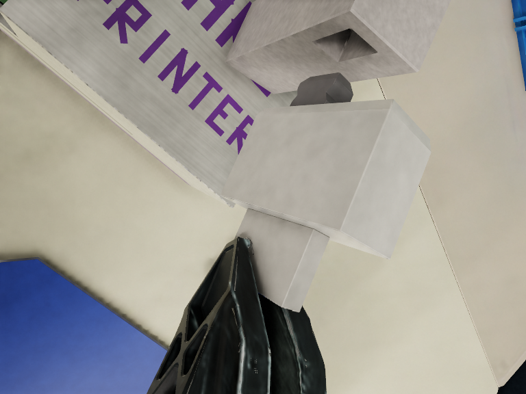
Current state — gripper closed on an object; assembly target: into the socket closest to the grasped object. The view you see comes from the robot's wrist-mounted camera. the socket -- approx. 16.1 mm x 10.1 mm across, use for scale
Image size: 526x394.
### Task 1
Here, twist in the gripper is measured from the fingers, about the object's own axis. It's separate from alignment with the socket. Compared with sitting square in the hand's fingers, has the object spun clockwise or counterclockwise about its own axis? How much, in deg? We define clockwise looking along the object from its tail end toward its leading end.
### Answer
7 deg clockwise
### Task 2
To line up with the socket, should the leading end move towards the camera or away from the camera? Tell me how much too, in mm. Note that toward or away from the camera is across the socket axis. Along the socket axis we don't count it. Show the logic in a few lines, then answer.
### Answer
Leading end at (330, 79), socket at (343, 46)
Gap along the axis ≈ 6.9 mm
Pushed straight in, it lands at (340, 56)
Its miss has a component of 10.5 px away from the camera
Scale that way ≈ 1.8 px/mm
Offset = 10.5 / 1.8 = 5.8 mm
So: 5.8 mm towards
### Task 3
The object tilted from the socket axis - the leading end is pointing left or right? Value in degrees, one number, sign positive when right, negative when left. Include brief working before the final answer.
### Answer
Leading end at (330, 79)
50 mm back along its center line: (256, 248)
If it were straight, that would be at (253, 245)
The difference has a component of 3.8 px right
At about 3.8 px/mm, that's 3.8 / 3.8 = 1.0 mm
Its tail end leans asin(1.0 / 50) = 1° that way, so its leading end points left
So: -1
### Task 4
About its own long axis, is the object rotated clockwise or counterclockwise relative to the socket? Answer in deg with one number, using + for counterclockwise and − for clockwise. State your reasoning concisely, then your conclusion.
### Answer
Across its leading end, its midline runs from (322, 72) to (336, 86)
Matched to the socket, that would run from (321, 72) to (338, 86)
So it's rolled about 8° clockwise
So: -8
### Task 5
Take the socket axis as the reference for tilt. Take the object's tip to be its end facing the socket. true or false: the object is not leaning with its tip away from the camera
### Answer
false
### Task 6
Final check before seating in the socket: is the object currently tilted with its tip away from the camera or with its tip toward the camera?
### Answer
It is tilted with its tip 5° away from the camera.
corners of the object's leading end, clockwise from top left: (306, 75), (340, 69), (354, 84), (321, 88)
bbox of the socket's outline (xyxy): [311, 27, 378, 62]
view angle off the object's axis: 63 deg
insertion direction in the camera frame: [0.42, -0.91, 0.03]
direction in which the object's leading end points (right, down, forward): [0.40, -0.91, 0.12]
